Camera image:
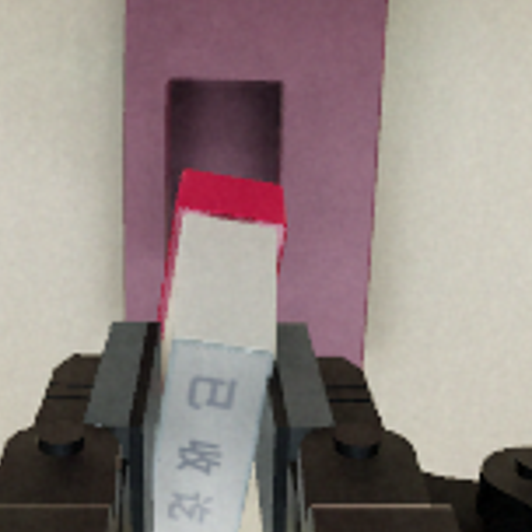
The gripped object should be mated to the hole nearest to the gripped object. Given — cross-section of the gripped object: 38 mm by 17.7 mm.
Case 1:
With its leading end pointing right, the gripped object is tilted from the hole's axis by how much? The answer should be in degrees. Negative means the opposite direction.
0

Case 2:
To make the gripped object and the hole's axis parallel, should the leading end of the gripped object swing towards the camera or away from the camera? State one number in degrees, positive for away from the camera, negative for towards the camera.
-1

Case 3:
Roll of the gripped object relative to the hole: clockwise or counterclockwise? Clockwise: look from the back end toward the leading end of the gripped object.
clockwise

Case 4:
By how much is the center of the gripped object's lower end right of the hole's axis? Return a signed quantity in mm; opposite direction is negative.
-0.4

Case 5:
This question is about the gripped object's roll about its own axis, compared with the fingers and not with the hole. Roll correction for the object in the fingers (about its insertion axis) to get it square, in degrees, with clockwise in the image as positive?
-9°

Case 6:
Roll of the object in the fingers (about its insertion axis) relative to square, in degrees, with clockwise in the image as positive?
9°

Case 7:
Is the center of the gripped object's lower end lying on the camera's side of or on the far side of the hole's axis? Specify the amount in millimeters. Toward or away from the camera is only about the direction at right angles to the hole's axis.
far side, 7.2 mm

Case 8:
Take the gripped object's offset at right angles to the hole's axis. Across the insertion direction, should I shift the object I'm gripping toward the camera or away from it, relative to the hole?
I should shift it toward the camera.
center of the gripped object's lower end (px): (215, 277)
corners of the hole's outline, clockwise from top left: (166, 78), (285, 81), (276, 287), (164, 284)
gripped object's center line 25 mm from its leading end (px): (211, 334)
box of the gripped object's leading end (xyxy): [150, 167, 284, 380]
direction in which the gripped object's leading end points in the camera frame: [-0.03, -0.32, 0.95]
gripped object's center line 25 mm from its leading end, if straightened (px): (211, 335)
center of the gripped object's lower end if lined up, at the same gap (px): (219, 239)
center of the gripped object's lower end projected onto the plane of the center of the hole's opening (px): (218, 218)
